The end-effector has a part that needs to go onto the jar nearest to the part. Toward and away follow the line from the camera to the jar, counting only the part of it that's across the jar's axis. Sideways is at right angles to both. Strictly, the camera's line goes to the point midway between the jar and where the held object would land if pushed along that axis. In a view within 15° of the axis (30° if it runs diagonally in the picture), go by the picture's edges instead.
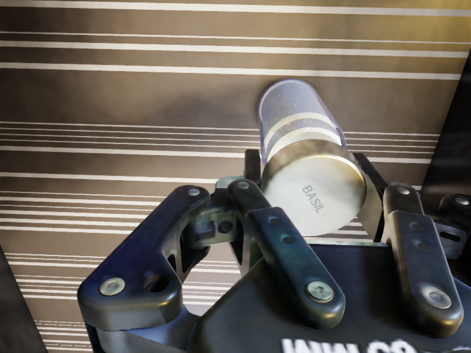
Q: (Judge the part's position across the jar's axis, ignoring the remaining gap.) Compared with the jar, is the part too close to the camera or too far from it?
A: Too far
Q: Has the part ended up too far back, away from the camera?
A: Yes
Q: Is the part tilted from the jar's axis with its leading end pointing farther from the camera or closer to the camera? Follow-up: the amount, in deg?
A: 4° closer
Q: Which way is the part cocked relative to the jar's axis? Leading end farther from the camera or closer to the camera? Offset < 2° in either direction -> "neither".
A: Closer
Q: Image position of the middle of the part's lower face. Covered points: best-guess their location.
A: (308, 181)
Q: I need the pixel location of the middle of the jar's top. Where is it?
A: (304, 154)
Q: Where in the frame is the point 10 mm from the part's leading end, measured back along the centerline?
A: (312, 194)
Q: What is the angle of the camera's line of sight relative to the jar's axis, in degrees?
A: 28
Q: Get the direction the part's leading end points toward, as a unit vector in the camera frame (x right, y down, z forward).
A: [0.02, -0.55, 0.83]
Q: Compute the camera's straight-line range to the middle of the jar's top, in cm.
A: 17.3 cm
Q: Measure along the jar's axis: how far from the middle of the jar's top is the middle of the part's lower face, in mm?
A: 21.3 mm
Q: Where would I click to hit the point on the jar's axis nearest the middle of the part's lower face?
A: (310, 174)
